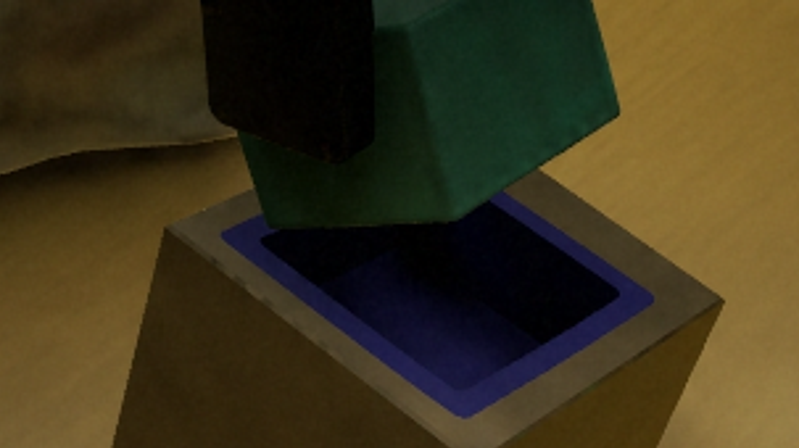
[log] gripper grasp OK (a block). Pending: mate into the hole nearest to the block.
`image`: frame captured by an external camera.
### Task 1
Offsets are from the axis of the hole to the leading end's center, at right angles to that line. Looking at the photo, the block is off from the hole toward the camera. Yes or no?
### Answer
Yes

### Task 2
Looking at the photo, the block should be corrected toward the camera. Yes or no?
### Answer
No

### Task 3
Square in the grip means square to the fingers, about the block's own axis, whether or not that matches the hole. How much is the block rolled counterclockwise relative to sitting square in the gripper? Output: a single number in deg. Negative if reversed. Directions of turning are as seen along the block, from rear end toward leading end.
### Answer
0

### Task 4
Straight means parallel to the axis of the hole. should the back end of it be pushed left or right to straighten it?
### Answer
right

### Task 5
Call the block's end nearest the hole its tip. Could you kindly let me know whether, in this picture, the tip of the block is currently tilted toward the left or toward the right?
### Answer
The tip is tilted toward the right.

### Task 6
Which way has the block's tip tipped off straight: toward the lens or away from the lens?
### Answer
Toward the lens, by 12°.

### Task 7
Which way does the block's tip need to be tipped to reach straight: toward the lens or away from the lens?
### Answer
Away from the lens, by 12°.

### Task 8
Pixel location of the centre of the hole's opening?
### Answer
[446, 268]

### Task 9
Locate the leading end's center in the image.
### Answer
[446, 177]

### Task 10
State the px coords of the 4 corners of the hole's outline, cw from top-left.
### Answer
[256, 240], [432, 157], [624, 294], [460, 396]

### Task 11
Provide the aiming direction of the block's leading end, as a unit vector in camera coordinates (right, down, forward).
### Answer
[0.25, 0.88, 0.39]

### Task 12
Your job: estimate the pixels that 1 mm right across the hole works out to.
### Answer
7.5

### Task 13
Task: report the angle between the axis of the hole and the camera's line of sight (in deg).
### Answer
55°

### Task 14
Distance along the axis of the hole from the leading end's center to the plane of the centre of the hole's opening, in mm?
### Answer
14.9 mm

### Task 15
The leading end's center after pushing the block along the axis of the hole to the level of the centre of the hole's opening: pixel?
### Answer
[416, 266]

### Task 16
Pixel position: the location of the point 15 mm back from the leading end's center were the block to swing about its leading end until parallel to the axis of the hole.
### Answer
[479, 82]

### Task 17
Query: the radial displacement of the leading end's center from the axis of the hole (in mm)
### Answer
4.3 mm

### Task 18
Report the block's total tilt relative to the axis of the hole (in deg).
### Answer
35°
